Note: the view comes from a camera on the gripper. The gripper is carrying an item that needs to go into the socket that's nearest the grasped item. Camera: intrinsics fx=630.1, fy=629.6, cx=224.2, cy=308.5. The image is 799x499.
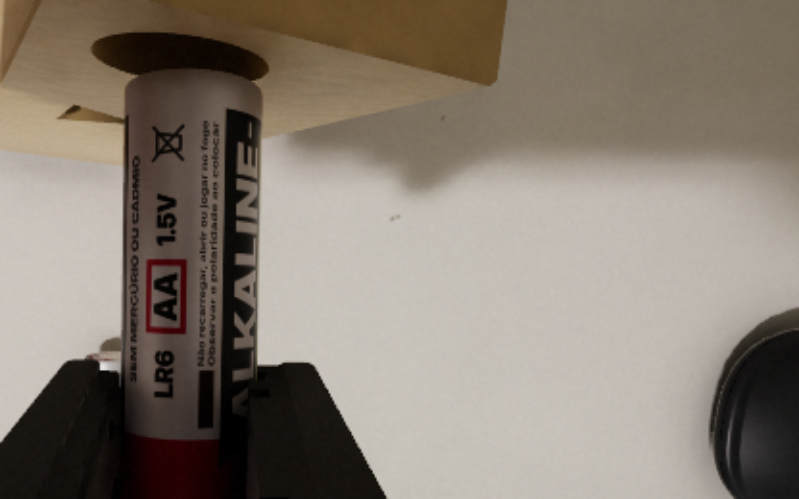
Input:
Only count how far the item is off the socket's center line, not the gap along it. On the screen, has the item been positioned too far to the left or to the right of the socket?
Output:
It has been positioned too far to the right.

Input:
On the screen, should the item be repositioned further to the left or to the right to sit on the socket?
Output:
It should be repositioned further to the left.

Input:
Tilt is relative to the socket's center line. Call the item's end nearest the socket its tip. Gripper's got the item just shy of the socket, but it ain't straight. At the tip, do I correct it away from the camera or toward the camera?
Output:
Toward

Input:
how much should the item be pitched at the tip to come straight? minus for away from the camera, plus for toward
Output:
+5°

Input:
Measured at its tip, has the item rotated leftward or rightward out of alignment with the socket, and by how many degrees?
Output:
Leftward, 4°

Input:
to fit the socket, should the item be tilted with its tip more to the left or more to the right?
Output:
right

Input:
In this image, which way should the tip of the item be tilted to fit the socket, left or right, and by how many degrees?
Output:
Right, 4 degrees
